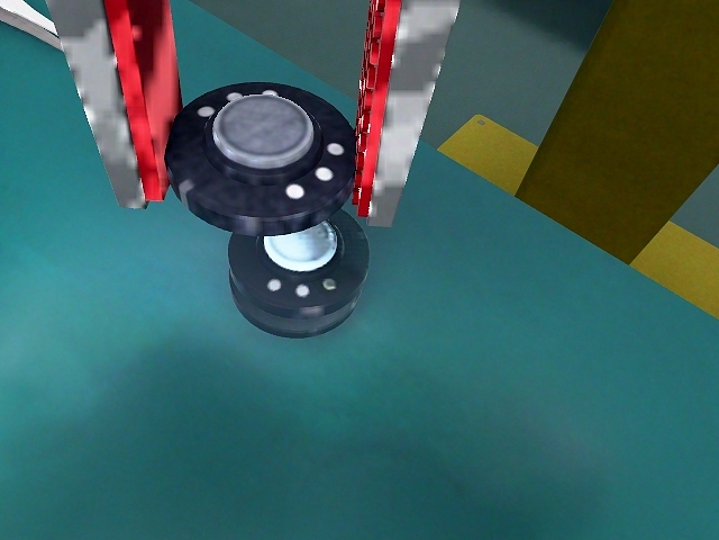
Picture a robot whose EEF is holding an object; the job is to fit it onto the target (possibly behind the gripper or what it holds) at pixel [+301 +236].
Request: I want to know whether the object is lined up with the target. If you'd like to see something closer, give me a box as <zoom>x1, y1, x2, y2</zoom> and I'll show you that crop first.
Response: <zoom>120, 30, 470, 380</zoom>
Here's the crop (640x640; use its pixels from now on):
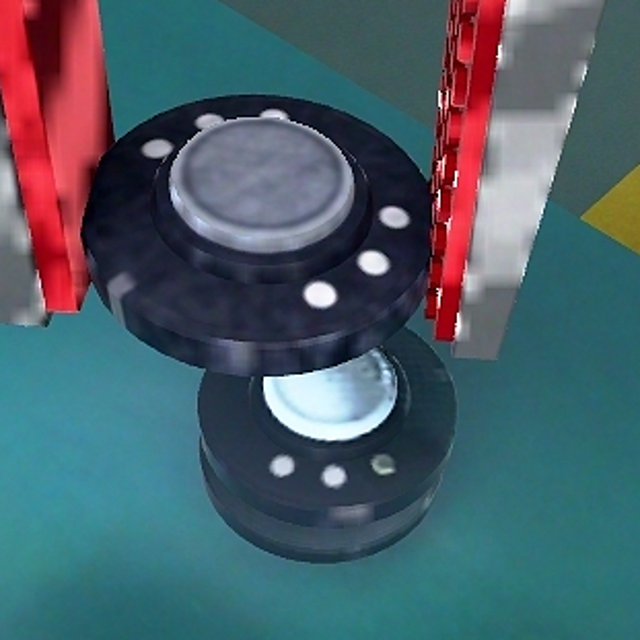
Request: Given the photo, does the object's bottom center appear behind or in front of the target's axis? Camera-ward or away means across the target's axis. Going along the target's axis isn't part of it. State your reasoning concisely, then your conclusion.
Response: Bottom at (264, 243), target at (331, 377)
Gap along the axis ≈ 30.1 mm
Pushed straight on, it lands at (270, 412)
Its miss has a component of 35.6 px toward the viewer
Scale that way ≈ 5.96 px/mm
Offset = 35.6 / 5.96 = 6.0 mm
So: In front
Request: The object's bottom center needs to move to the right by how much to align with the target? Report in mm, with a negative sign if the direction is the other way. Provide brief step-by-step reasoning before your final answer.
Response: Bottom at (264, 243), target at (331, 377)
Gap along the axis ≈ 30.1 mm
Pushed straight on, it lands at (270, 412)
Its miss has a component of 60.2 px to the left
Scale that way ≈ 7.58 px/mm
Offset = 60.2 / 7.58 = 7.9 mm
So: 7.9
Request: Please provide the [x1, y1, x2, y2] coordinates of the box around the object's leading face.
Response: [87, 130, 434, 379]
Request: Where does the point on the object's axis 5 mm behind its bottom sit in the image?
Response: (264, 208)
